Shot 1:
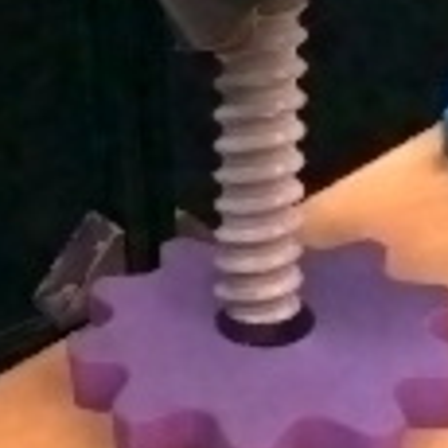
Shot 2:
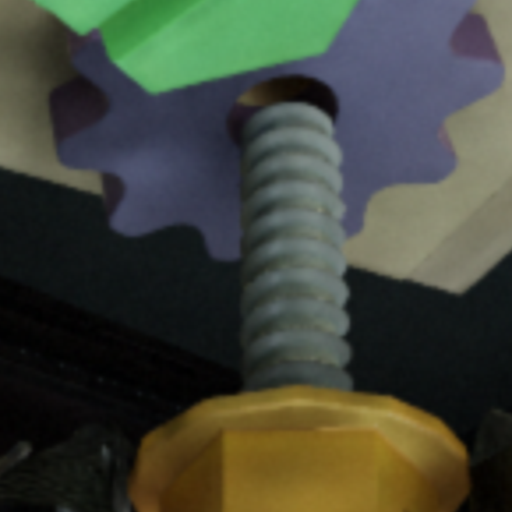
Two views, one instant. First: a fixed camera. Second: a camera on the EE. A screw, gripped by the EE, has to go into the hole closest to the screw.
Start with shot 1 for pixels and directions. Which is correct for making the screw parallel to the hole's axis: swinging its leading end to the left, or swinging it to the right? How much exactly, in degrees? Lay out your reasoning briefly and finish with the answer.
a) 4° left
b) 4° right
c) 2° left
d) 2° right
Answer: Leading end at [260, 308]
30 mm back along its center line: [263, 87]
If it were straight, that would be at [254, 100]
The difference has a component of 9.2 px to the right
At about 8.18 px/mm, that's 9.2 / 8.18 = 1.1 mm
Its tail end leans asin(1.1 / 30) = 2° that way, so its leading end points to the left
Answer: d
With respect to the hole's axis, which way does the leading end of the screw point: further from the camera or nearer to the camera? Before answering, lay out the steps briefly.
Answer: Leading end at [260, 308]
30 mm back along its center line: [263, 87]
If it were straight, that would be at [254, 100]
The difference has a component of 16.5 px further from the camera
At about 2.98 px/mm, that's 16.5 / 2.98 = 5.5 mm
Its tail end leans asin(5.5 / 30) = 11° that way, so its leading end points nearer to the camera
Answer: nearer
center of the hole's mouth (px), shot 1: [264, 319]
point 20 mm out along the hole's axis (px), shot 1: [260, 187]
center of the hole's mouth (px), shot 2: [282, 117]
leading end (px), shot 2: [287, 131]
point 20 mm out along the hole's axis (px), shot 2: [319, 248]
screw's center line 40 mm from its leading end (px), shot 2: [293, 417]
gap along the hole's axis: 1.8 mm
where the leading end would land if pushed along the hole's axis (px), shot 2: [284, 120]
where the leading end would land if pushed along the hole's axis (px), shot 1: [261, 319]
